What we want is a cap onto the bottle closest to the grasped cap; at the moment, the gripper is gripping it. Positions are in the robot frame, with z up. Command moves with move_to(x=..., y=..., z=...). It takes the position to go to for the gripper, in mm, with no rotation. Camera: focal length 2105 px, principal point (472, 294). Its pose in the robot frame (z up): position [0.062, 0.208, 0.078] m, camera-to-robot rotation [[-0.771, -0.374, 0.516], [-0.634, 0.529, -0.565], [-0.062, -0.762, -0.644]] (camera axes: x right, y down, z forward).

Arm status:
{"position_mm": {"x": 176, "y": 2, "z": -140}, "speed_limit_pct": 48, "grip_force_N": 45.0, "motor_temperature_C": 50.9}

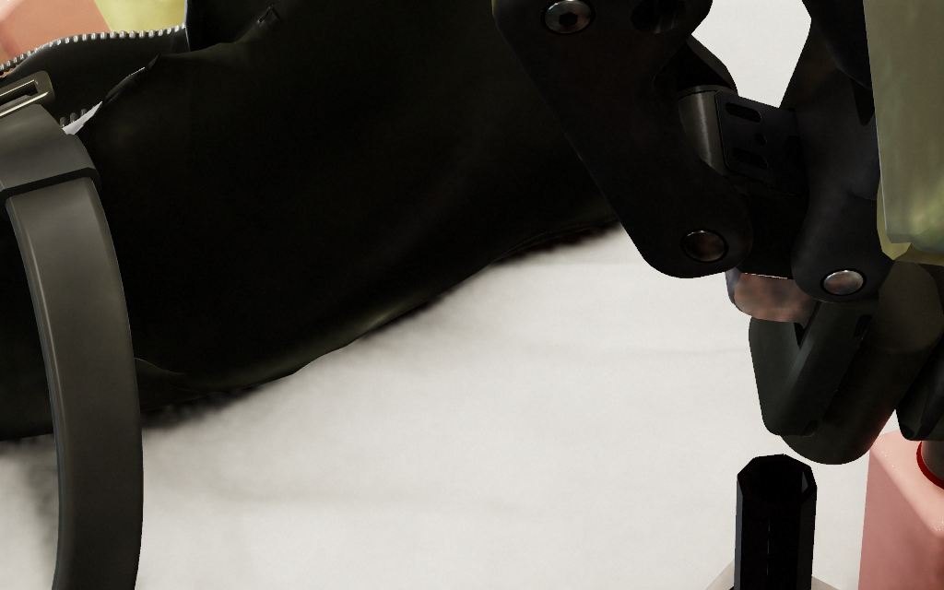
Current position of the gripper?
{"x": 176, "y": 2, "z": -140}
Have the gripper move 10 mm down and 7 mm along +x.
move_to(x=183, y=2, z=-150)
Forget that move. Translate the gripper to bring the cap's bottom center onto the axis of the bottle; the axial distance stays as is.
move_to(x=180, y=8, z=-140)
